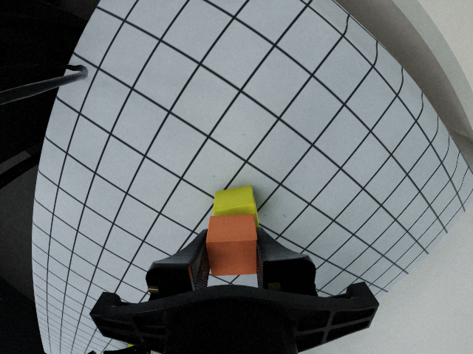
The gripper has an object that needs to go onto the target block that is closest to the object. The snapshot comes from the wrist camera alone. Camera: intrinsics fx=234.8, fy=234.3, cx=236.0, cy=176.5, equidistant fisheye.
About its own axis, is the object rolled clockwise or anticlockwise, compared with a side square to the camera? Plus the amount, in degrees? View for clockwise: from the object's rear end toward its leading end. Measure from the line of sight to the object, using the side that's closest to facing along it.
anticlockwise, 4°
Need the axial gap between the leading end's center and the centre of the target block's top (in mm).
4.5 mm
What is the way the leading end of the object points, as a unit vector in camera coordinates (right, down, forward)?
[-0.01, -0.39, 0.92]
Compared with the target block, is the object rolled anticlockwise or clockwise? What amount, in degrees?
clockwise, 9°
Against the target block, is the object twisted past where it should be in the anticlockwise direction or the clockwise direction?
clockwise
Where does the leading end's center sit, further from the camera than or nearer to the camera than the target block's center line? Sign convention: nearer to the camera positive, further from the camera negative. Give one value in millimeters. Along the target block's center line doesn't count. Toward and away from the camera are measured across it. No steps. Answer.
-3.5
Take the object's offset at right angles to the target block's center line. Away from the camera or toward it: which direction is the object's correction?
Toward the camera.
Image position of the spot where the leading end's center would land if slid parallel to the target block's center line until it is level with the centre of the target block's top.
[233, 228]
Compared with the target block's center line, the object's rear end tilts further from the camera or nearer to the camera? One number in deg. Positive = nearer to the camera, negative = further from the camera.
2
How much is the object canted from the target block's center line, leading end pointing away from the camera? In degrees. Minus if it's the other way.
2
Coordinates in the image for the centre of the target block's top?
[237, 225]
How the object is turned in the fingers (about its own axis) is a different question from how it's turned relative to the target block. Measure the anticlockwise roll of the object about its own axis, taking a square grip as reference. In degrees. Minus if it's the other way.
0
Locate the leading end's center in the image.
[233, 231]
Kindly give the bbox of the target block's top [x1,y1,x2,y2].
[212, 203, 261, 243]
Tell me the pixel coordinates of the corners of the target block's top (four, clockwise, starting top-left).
[212, 211], [254, 203], [261, 236], [222, 243]
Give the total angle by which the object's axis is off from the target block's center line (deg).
2°
